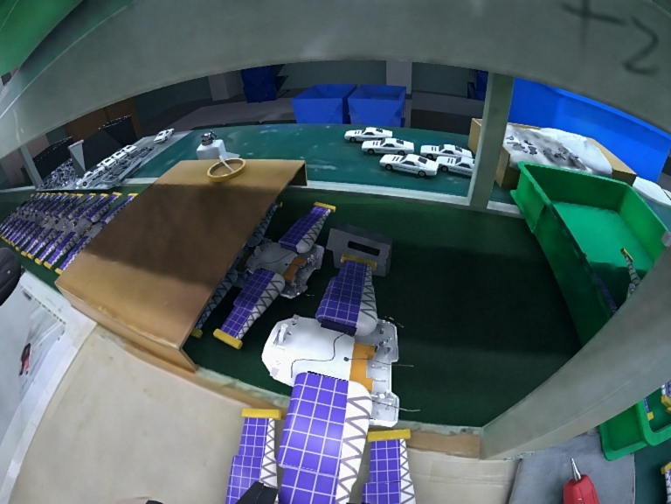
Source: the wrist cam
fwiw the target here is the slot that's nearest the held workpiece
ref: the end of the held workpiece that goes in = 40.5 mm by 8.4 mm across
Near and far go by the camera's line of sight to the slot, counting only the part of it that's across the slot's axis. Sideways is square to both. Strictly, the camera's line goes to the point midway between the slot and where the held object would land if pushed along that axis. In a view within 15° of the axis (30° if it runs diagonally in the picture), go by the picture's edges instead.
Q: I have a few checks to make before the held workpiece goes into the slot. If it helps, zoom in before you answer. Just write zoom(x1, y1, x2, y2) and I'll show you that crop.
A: zoom(290, 200, 420, 330)
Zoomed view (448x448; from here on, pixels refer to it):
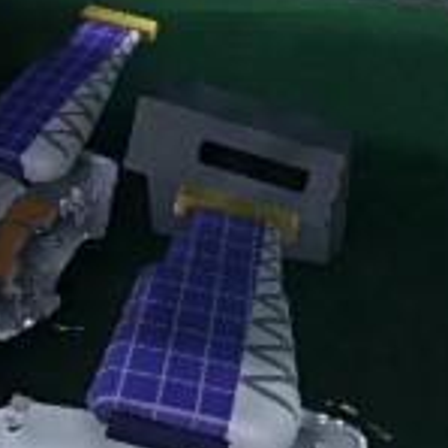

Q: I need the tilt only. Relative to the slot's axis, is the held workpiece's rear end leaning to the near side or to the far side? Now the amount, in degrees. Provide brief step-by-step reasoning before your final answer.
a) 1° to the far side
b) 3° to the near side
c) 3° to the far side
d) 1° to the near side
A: If it were straight, the held workpiece would be seen about 25° from end-on
It's seen about 28° from end-on
Its rear end leans 28 - 25 = 3° to the far side, so its leading end points to the near side
Final answer: c

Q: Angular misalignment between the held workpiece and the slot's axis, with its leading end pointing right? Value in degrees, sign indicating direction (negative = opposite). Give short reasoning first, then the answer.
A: Leading end at (237, 206)
50 mm back along its center line: (225, 286)
If it were straight, that would be at (208, 272)
The difference has a component of 20.9 px right
At about 3.41 px/mm, that's 20.9 / 3.41 = 6.1 mm
Its rear end leans asin(6.1 / 50) = 7° that way, so its leading end points left
Final answer: -7

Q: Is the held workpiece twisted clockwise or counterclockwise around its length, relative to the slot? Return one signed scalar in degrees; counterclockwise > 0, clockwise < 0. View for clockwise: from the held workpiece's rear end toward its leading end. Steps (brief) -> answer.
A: Across its leading end, its midline runs from (179, 191) to (294, 221)
Matched to the slot, that would run from (179, 191) to (295, 221)
So it's rolled about 1° clockwise
Final answer: -1

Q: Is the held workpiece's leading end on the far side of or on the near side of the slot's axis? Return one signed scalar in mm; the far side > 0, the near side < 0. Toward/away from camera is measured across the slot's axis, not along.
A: 1.4
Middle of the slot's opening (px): (253, 166)
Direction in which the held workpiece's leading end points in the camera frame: [0.14, -0.44, 0.89]
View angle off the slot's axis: 22°

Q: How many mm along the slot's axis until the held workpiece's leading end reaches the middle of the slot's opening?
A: Hard to tell at this size: probably 22 to 60 mm. A closer look would help.
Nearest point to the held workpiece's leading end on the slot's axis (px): (237, 202)
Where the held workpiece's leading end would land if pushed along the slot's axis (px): (253, 170)
